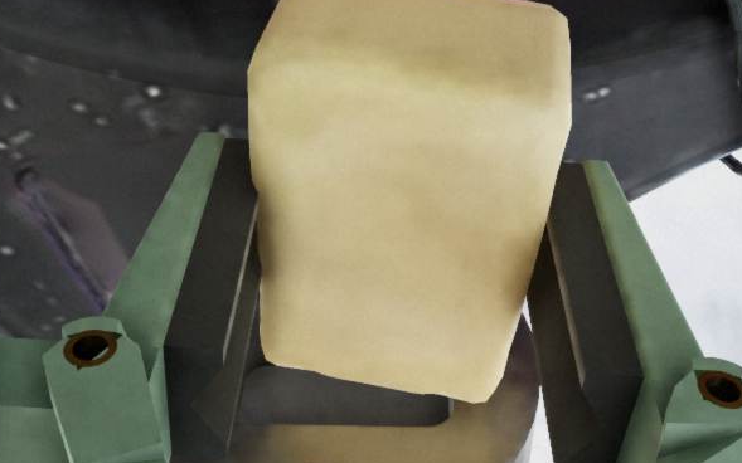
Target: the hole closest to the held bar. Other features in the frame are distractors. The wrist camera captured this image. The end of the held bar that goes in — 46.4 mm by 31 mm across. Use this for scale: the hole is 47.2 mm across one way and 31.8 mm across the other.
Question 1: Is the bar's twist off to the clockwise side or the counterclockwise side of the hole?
clockwise
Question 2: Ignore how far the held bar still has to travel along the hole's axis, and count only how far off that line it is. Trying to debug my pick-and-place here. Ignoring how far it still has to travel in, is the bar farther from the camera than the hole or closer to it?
Closer
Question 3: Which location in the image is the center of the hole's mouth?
(338, 359)
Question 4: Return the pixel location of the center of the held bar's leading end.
(386, 333)
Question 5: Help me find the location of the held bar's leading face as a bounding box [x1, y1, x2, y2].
[264, 265, 498, 410]
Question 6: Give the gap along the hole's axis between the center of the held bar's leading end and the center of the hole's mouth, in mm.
8.9
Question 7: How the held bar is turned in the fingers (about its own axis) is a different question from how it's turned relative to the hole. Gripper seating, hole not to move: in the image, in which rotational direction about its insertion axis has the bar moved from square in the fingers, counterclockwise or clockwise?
Clockwise
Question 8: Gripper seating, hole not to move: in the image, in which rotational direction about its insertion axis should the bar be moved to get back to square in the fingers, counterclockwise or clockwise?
Counterclockwise
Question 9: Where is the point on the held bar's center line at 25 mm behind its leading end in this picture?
(397, 246)
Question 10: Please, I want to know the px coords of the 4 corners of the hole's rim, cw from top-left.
(236, 299), (451, 302), (454, 427), (210, 423)
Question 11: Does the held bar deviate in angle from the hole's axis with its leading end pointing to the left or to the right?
Left
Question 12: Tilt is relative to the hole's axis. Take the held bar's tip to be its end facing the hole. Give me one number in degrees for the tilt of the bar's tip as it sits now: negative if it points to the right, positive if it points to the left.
+6°
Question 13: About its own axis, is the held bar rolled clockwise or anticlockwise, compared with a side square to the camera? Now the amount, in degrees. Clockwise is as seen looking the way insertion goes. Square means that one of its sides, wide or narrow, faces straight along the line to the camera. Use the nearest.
4° clockwise
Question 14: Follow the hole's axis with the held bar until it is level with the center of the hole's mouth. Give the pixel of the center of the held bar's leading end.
(387, 361)
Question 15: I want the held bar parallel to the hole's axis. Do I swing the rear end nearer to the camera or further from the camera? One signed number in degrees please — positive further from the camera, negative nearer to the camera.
1
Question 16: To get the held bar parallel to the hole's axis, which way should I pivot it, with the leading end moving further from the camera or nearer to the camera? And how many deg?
1° nearer
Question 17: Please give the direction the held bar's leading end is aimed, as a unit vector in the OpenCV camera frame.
[-0.08, 0.75, 0.66]
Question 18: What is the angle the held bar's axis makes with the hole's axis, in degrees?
6
